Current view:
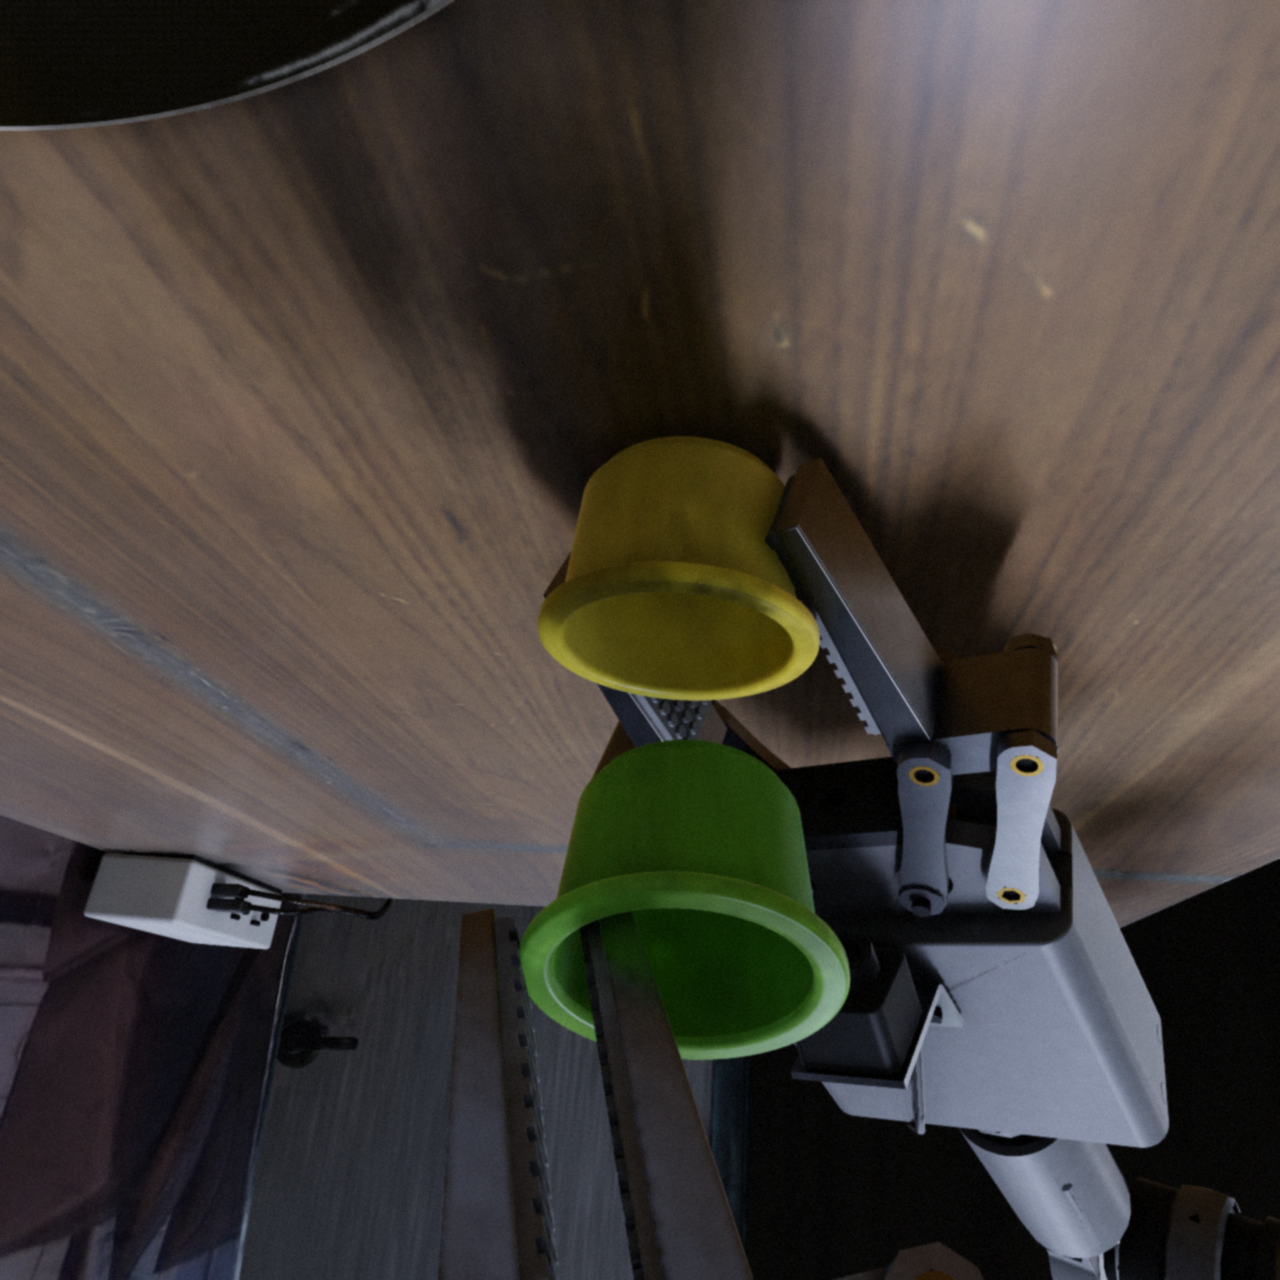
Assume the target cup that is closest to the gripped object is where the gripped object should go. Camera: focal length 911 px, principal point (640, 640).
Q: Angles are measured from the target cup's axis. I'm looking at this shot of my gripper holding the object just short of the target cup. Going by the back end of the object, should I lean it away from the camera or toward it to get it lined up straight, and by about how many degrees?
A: Away from the camera, 23.6°
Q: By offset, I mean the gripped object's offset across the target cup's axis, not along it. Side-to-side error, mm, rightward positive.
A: 4 mm
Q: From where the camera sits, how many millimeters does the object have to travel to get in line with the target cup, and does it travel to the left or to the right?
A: 4 mm, to the left
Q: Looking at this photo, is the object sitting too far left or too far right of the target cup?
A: It's sitting too far right.
